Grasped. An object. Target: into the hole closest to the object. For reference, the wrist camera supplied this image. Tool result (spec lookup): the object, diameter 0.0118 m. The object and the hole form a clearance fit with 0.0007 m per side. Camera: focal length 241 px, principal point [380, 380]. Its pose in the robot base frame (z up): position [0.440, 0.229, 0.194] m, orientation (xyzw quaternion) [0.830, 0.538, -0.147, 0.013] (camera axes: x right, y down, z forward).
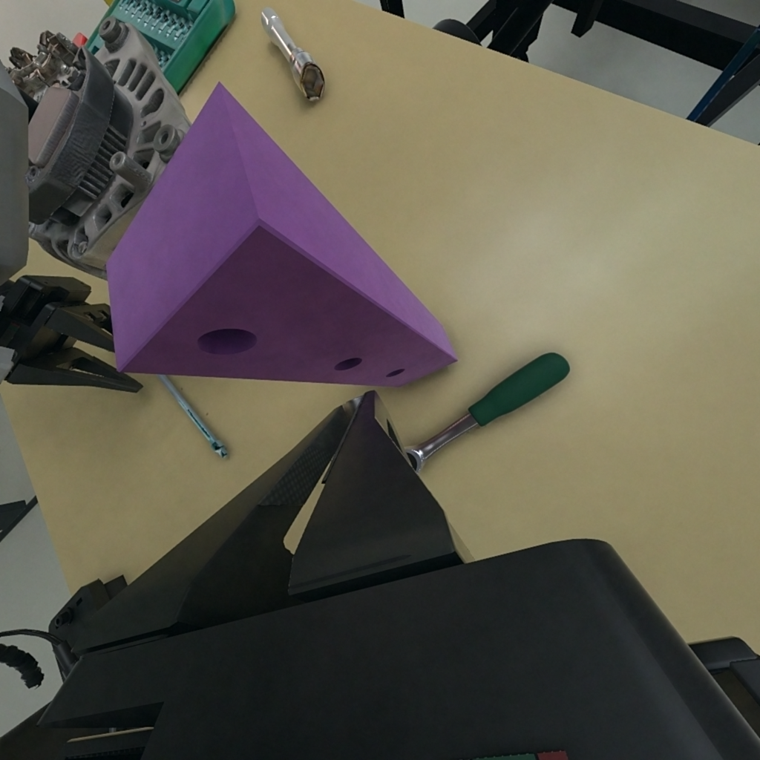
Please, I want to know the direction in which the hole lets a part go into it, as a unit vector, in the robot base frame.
[-1.00, 0.05, 0.00]
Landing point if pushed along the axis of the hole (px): [343, 365]
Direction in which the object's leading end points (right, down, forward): [-0.38, -0.92, 0.07]
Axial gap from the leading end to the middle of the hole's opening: 15.9 mm
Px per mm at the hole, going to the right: 2.2
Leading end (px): [354, 398]
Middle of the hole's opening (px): [348, 364]

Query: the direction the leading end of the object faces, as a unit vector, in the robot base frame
[-0.99, 0.04, 0.16]

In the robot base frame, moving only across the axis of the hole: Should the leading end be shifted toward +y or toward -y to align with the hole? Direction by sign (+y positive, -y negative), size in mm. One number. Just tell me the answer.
+2.1
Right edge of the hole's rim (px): [362, 359]

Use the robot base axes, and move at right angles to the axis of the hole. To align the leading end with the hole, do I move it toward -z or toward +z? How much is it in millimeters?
1.0 mm -z
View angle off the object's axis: 87.8 degrees

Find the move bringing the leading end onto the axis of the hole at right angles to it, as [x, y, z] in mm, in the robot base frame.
[0.1, 2.1, -1.0]
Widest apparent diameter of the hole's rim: 29 px
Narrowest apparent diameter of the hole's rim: 9 px
